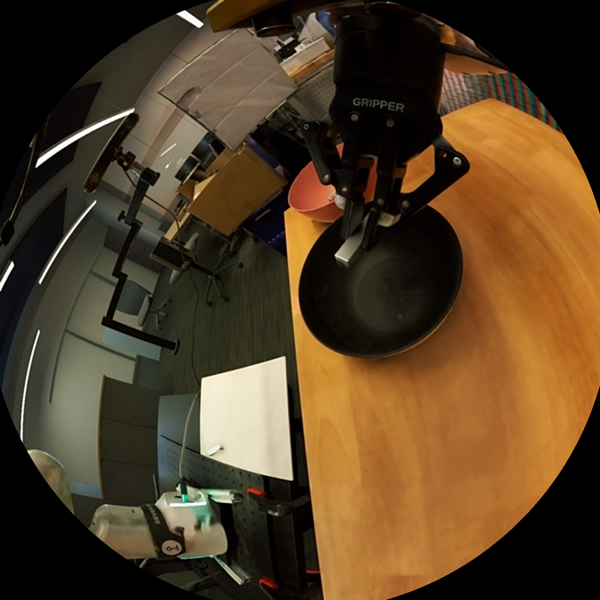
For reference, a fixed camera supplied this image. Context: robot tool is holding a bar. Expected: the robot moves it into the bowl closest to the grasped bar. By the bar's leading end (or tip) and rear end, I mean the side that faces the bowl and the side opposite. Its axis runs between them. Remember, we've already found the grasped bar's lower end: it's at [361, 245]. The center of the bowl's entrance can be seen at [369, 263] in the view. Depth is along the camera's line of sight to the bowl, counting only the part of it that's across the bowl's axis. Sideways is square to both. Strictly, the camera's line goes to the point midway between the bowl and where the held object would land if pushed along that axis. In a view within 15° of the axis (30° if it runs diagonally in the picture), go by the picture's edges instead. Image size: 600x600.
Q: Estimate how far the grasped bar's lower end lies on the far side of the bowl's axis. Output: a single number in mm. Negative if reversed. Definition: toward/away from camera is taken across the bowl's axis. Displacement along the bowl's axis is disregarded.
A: 11.2

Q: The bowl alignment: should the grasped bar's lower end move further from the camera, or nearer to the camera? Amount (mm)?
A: nearer, 11.2 mm

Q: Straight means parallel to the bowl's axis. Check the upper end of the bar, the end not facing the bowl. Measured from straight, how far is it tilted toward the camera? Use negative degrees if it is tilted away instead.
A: 11°

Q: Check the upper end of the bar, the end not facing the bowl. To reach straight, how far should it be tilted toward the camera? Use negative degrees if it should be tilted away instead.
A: -11°

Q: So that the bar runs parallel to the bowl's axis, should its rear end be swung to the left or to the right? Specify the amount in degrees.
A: left, 19°

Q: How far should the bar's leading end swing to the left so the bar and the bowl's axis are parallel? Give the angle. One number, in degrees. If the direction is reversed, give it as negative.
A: -19
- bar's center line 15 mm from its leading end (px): [359, 234]
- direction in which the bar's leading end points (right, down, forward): [0.31, 0.40, 0.87]
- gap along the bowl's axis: 13.9 mm
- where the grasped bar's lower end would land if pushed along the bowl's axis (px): [367, 253]
